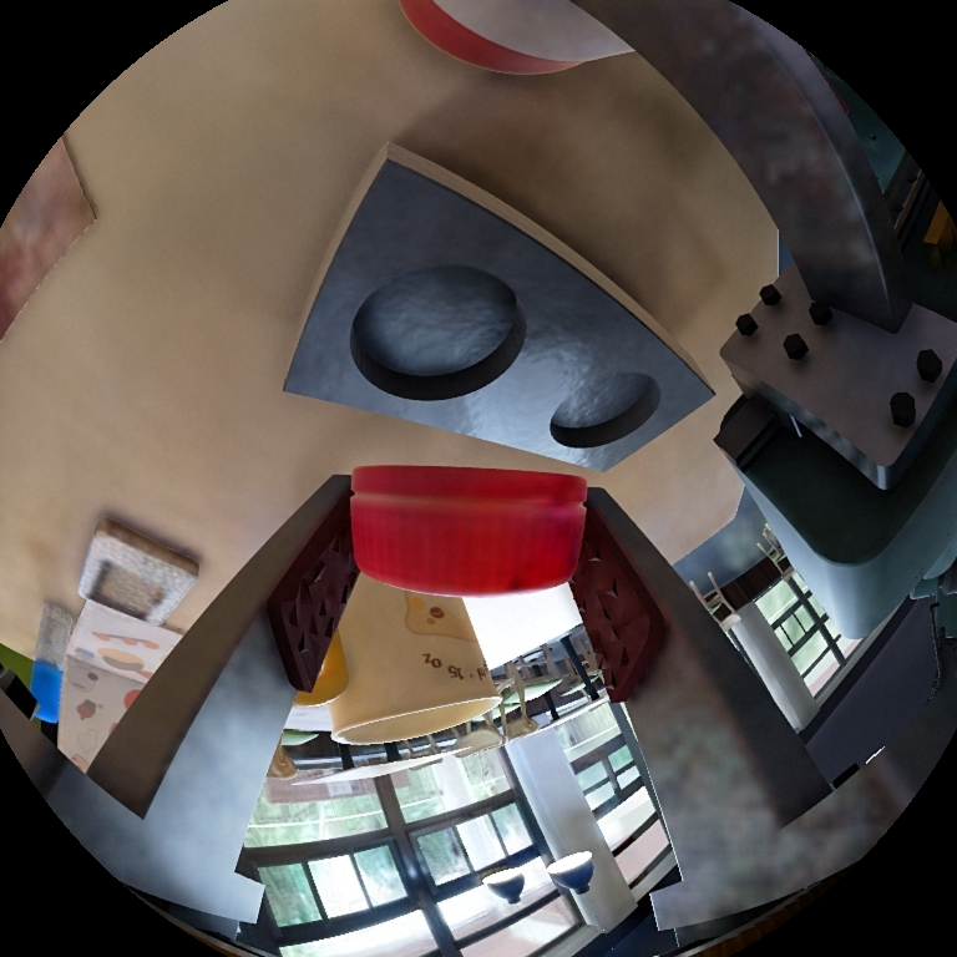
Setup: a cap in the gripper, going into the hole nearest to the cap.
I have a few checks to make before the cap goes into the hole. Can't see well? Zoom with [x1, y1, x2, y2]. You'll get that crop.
[210, 190, 670, 650]
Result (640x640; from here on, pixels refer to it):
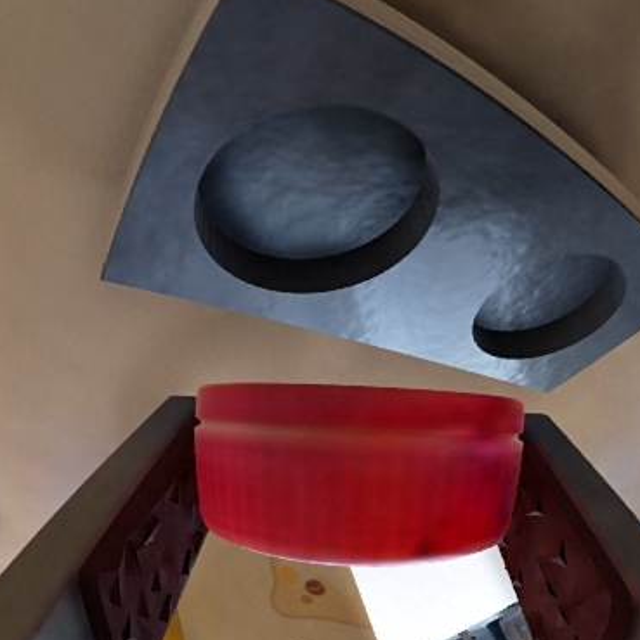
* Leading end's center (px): (360, 395)
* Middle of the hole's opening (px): (319, 212)
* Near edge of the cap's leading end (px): (332, 384)
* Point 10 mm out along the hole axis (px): (326, 250)
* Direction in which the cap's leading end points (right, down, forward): [0.05, -1.00, 0.03]
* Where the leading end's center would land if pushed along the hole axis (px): (322, 202)
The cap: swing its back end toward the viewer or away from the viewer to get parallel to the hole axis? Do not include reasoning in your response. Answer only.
Toward
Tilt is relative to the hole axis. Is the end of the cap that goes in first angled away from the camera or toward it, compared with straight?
toward
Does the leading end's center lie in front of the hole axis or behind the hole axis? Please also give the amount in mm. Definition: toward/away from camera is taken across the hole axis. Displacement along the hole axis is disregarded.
In front, 2 mm
